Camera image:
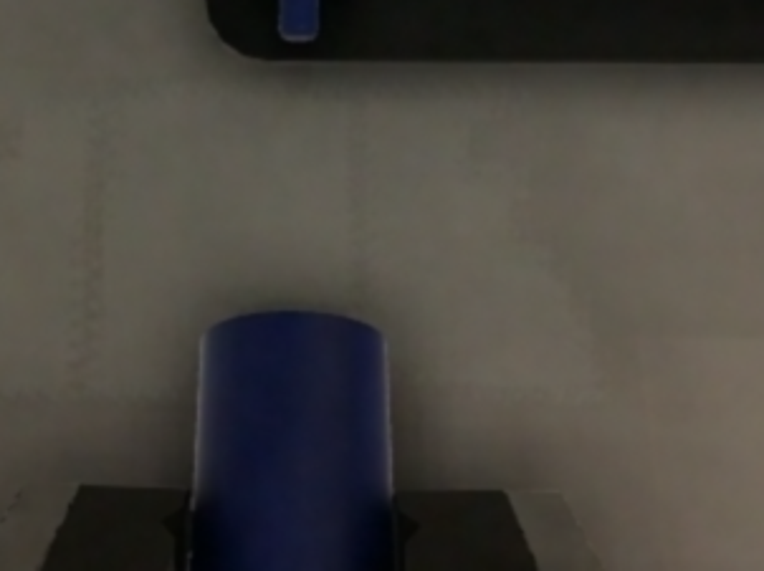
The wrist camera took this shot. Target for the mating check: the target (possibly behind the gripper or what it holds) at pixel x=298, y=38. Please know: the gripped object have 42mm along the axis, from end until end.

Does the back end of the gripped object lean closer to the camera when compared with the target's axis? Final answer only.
yes
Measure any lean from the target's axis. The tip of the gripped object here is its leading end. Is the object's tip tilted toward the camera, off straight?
No.
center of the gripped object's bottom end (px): (293, 344)
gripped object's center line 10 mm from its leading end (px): (293, 453)
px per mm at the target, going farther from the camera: 2.3
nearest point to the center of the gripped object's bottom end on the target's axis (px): (296, 344)
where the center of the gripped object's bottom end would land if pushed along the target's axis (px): (295, 38)
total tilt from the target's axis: 22 degrees
